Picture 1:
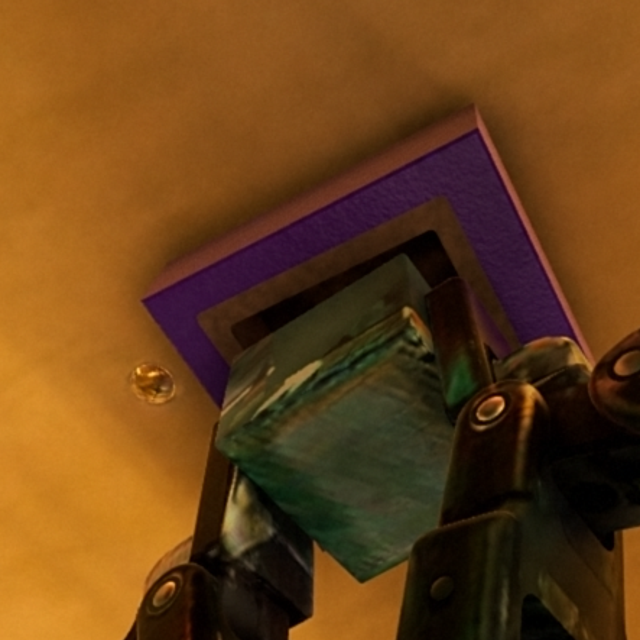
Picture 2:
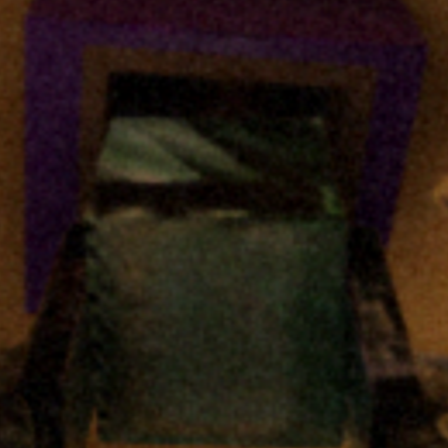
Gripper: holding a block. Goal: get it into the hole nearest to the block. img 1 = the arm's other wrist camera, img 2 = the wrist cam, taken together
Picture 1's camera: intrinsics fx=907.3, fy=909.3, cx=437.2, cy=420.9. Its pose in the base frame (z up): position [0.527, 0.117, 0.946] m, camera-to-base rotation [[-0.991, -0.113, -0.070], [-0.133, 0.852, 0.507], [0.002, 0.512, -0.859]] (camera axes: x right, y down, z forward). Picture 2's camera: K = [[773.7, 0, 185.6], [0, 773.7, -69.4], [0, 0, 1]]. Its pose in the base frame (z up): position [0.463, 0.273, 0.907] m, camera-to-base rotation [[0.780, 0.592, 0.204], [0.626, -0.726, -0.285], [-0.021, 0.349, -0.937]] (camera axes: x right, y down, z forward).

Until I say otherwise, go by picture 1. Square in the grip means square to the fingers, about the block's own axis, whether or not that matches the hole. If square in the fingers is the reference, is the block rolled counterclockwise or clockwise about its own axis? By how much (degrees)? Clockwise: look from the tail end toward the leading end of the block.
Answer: counterclockwise, 1°
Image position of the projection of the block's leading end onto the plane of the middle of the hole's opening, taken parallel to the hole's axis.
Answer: (379, 367)
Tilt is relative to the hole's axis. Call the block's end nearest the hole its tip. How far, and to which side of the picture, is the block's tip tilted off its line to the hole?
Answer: 5° to the left
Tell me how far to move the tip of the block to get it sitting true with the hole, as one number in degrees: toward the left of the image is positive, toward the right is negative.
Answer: -5°
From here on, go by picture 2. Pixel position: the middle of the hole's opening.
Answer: (219, 187)
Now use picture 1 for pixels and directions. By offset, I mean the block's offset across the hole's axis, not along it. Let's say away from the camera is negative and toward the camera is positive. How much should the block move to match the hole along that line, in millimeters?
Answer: -2.0 mm
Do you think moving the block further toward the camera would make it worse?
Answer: Yes
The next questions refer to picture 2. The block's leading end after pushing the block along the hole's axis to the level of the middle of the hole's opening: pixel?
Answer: (219, 198)
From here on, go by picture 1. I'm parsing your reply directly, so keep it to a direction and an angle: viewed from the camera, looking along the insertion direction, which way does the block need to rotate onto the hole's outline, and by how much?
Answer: clockwise 6°
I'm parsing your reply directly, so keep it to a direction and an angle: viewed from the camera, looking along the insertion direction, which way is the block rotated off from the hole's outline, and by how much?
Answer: counterclockwise 6°
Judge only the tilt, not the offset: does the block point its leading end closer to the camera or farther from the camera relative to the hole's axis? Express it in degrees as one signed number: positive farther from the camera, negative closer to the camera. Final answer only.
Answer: -5
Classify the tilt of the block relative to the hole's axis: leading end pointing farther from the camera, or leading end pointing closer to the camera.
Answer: closer
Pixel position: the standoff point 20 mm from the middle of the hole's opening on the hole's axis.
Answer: (382, 430)
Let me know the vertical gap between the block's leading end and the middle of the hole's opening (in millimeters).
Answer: 5.1 mm
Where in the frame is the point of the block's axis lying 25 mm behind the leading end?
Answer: (383, 462)
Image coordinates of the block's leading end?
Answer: (378, 380)
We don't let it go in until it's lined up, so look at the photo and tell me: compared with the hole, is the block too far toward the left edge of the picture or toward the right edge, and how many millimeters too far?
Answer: Toward the left edge, 1.6 mm
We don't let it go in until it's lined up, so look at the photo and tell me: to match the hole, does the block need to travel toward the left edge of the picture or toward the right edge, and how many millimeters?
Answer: Toward the right edge, 1.6 mm
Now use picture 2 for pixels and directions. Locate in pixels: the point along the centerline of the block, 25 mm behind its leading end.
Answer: (219, 316)
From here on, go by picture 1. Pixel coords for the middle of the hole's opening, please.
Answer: (387, 377)
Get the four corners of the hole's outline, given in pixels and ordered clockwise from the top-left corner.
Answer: (228, 327), (432, 226), (537, 425), (349, 504)
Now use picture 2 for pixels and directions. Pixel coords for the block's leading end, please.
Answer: (219, 217)
